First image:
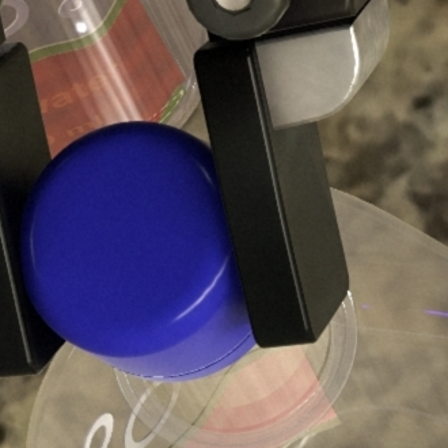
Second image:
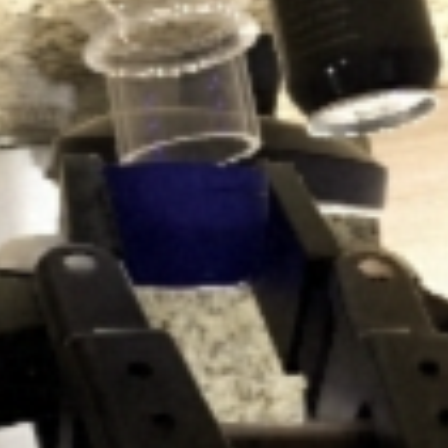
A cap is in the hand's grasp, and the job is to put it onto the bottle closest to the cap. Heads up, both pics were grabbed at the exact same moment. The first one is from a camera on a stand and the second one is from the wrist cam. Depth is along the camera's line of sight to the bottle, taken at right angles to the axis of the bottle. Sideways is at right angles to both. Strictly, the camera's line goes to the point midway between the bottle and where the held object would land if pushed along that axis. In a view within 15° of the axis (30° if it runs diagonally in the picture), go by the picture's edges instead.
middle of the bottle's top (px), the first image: (201, 283)
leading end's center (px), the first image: (177, 263)
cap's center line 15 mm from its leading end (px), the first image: (134, 241)
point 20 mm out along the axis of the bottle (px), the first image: (169, 226)
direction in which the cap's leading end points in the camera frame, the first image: [0.42, 0.16, 0.89]
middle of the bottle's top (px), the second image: (190, 154)
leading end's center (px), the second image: (181, 171)
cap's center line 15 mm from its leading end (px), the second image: (179, 258)
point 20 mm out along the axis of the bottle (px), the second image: (208, 267)
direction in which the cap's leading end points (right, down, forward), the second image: [0.03, -1.00, 0.00]
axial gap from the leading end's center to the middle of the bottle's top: 3.1 mm
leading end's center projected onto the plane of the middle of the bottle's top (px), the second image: (178, 153)
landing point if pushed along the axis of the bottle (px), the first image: (182, 272)

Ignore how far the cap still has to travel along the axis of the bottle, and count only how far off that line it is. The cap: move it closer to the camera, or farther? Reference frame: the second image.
Farther

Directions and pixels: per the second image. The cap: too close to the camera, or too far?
Too close

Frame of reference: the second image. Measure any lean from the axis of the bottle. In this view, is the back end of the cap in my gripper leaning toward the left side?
Yes

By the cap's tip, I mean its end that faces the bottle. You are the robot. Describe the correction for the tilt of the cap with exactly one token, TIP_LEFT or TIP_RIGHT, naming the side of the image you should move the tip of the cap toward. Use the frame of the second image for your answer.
TIP_LEFT

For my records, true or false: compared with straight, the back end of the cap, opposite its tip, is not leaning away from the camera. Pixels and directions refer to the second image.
False

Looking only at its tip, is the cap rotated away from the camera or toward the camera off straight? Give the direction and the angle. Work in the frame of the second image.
Toward the camera, 7°

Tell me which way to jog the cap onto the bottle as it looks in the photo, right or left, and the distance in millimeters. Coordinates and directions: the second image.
Right, 2.0 millimeters

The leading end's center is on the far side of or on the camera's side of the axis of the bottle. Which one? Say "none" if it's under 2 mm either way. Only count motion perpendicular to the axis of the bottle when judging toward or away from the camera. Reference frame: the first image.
far side

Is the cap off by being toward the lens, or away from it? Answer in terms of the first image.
Away from the lens, 2.6 mm.

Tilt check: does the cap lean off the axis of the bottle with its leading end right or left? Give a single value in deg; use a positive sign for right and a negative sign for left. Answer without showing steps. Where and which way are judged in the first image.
12

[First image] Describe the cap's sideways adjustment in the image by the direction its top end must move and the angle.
Right, 12°
